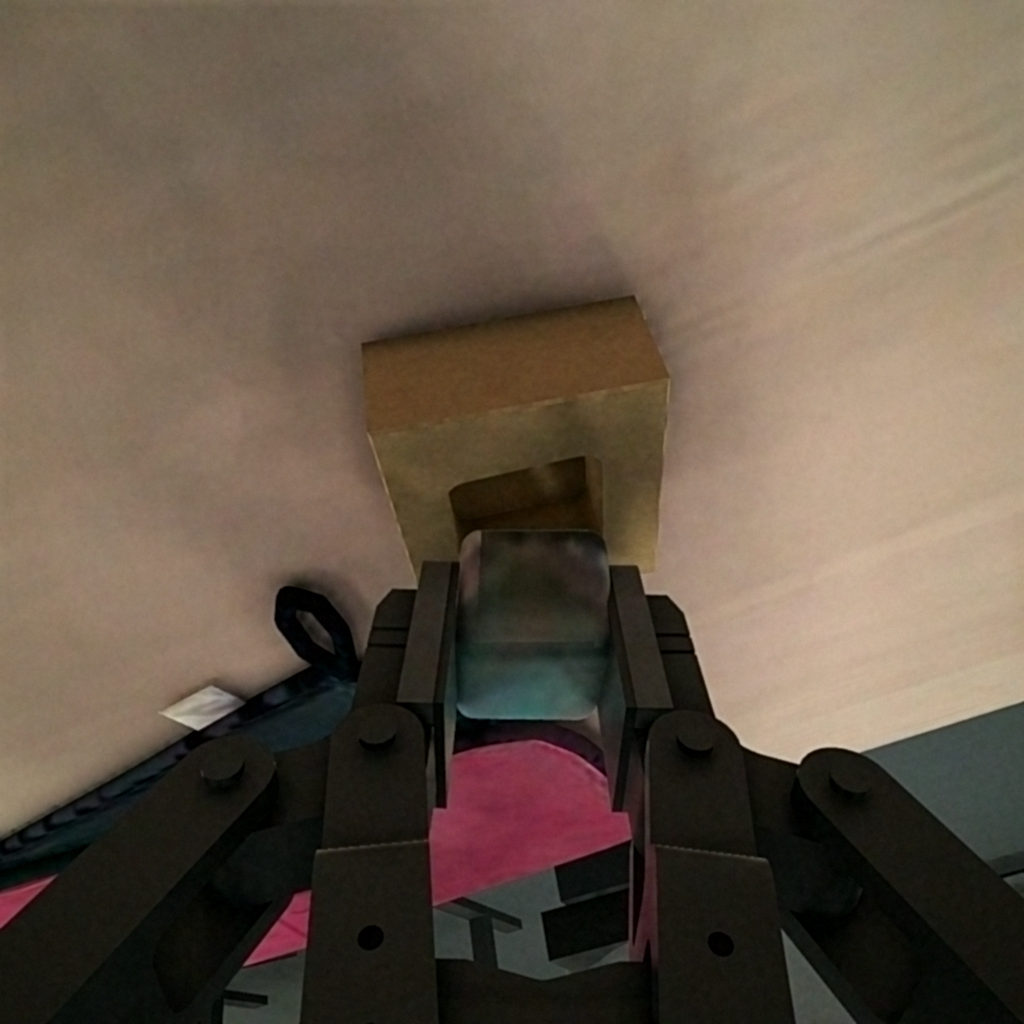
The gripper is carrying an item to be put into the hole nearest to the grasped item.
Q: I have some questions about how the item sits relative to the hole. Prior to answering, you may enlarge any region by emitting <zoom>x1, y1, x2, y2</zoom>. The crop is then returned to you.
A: <zoom>310, 400, 670, 760</zoom>
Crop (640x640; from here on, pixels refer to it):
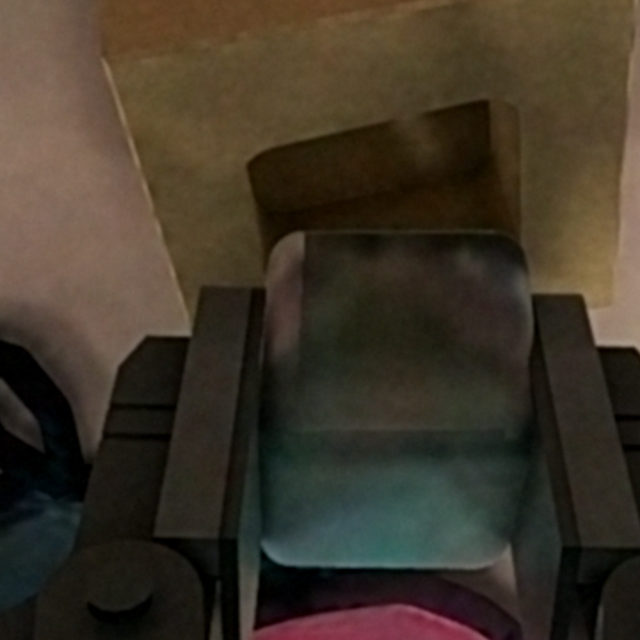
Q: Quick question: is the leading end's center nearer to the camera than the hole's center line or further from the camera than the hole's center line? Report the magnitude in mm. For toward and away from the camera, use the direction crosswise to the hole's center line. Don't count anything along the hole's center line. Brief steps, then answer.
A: Leading end at (390, 296), hole at (387, 215)
Gap along the axis ≈ 4.6 mm
Pushed straight in, it lands at (383, 262)
Its miss has a component of 44.3 px further from the camera
Scale that way ≈ 5.82 px/mm
Offset = 44.3 / 5.82 = 7.6 mm
Answer: 7.6 mm further
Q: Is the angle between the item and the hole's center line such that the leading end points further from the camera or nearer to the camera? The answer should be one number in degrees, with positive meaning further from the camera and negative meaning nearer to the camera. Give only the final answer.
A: 2
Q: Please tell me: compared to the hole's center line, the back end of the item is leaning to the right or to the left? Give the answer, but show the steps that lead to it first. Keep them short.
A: Leading end at (390, 296)
20 mm back along its center line: (391, 463)
If it were straight, that would be at (426, 461)
The difference has a component of 34.9 px to the left
At about 10.4 px/mm, that's 34.9 / 10.4 = 3.4 mm
Its back end leans asin(3.4 / 20) = 10° that way, so its leading end points to the right
Answer: left
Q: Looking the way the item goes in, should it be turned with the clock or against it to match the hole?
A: Against it
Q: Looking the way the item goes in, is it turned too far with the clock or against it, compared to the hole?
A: With it
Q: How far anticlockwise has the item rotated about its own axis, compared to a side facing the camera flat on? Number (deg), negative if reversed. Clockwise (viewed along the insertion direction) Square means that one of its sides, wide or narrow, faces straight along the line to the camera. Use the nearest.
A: -4
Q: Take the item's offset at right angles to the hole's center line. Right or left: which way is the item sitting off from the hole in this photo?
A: left
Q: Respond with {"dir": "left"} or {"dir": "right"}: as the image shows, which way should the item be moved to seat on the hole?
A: {"dir": "right"}
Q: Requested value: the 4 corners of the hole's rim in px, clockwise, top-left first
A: (231, 145), (520, 92), (521, 275), (273, 321)
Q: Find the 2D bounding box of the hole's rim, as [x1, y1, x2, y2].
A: [231, 92, 521, 321]
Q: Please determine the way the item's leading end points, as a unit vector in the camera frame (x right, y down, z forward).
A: [0.01, -0.76, 0.65]
